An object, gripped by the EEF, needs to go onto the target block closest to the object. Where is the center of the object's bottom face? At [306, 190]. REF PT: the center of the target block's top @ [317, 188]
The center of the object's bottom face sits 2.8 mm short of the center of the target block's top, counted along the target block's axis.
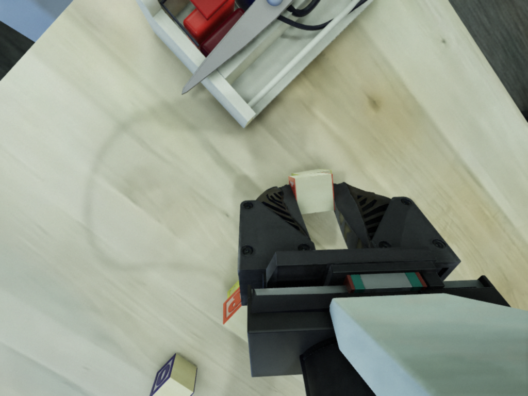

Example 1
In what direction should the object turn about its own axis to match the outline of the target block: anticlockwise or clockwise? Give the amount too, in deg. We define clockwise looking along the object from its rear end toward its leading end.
2° anticlockwise
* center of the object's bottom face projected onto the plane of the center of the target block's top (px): [305, 190]
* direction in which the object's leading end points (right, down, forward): [-0.05, -0.14, 0.99]
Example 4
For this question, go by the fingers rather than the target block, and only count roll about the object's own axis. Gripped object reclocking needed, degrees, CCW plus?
-6°
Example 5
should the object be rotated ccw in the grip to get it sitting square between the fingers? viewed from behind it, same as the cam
no
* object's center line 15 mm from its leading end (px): [310, 192]
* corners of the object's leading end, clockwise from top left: [288, 176], [321, 172], [324, 204], [291, 208]
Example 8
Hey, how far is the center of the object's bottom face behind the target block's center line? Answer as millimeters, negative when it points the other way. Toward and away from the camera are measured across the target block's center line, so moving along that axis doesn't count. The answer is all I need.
-10.4
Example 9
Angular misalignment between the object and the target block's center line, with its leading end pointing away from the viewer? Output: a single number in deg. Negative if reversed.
+6
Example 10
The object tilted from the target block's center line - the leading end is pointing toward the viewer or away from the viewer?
away
